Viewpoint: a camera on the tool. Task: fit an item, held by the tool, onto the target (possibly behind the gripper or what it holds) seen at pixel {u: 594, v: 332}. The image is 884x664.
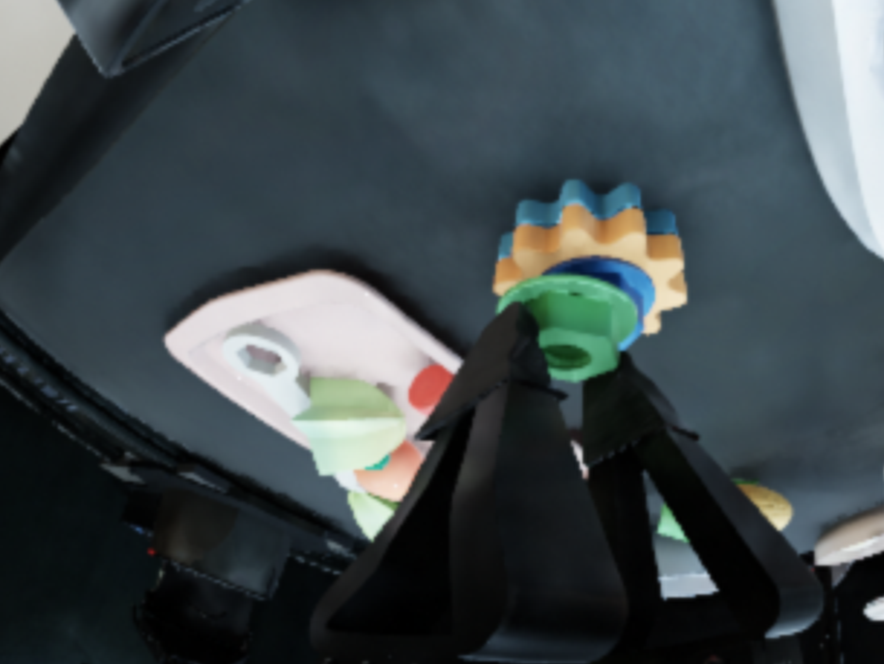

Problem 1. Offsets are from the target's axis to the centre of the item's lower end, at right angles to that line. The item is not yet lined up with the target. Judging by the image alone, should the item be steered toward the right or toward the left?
Toward the right
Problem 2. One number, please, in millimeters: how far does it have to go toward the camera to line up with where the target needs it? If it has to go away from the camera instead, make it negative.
-10.8 mm
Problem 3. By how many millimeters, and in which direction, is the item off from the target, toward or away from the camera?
10.8 mm toward the camera
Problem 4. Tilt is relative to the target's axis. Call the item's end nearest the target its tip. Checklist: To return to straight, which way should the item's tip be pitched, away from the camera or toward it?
The tip should be pitched 4° away from the camera.
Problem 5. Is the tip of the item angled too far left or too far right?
Too far right
